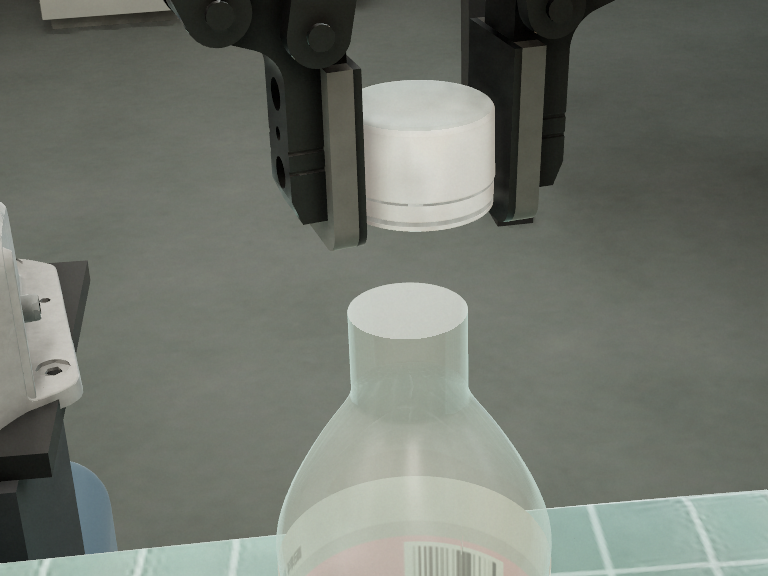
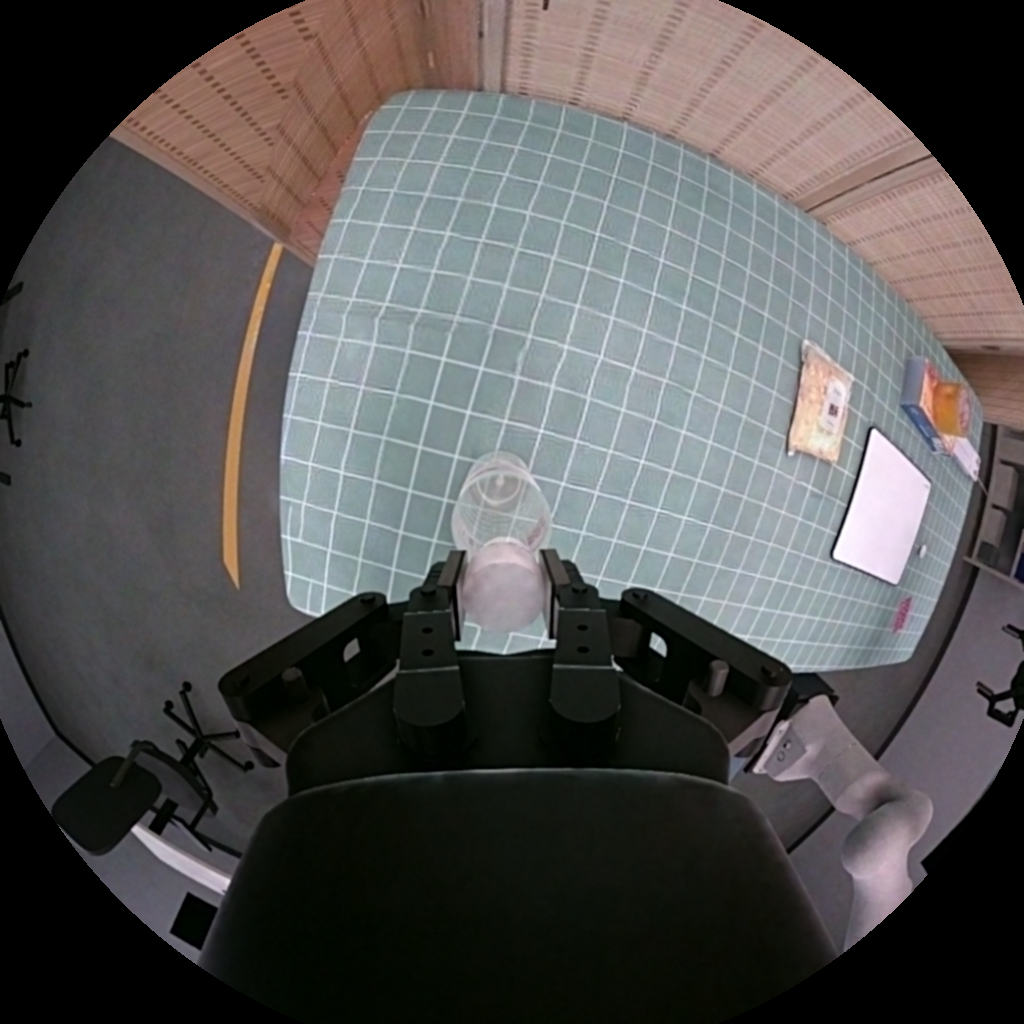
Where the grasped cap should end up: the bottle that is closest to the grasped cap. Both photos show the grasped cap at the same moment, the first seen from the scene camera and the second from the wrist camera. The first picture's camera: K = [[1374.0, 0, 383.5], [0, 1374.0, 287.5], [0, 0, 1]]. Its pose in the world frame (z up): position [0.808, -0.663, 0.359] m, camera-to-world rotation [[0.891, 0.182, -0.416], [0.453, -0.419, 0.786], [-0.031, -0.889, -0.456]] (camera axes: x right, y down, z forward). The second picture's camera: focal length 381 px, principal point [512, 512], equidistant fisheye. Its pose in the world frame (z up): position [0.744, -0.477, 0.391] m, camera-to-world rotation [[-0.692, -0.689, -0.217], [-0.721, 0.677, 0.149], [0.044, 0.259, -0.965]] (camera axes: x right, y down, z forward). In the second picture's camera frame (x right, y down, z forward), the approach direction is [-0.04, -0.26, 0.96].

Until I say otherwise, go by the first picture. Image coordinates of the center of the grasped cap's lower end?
[417, 200]

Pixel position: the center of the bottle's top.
[407, 309]

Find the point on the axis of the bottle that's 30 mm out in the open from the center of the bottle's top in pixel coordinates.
[404, 181]

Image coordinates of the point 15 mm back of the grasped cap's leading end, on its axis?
[417, 131]

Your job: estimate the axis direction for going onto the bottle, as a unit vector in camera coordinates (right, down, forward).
[0.03, 0.89, 0.46]

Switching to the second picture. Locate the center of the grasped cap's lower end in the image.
[503, 576]

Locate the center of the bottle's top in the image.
[504, 561]

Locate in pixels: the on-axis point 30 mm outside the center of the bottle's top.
[506, 589]

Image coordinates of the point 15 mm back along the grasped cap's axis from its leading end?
[503, 592]

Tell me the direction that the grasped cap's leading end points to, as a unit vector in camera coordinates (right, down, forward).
[-0.03, -0.26, 0.96]

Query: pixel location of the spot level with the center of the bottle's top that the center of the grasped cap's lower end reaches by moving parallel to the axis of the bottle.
[502, 552]

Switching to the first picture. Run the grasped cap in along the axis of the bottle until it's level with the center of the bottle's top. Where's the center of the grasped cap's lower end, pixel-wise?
[420, 319]

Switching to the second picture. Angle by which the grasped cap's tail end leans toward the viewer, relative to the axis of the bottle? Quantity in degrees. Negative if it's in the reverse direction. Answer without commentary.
0

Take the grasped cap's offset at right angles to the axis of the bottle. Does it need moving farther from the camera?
Yes.

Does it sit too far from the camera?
No.

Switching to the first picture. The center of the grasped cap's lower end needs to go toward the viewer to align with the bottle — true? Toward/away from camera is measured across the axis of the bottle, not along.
no

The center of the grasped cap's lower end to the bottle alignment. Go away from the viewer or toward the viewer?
away
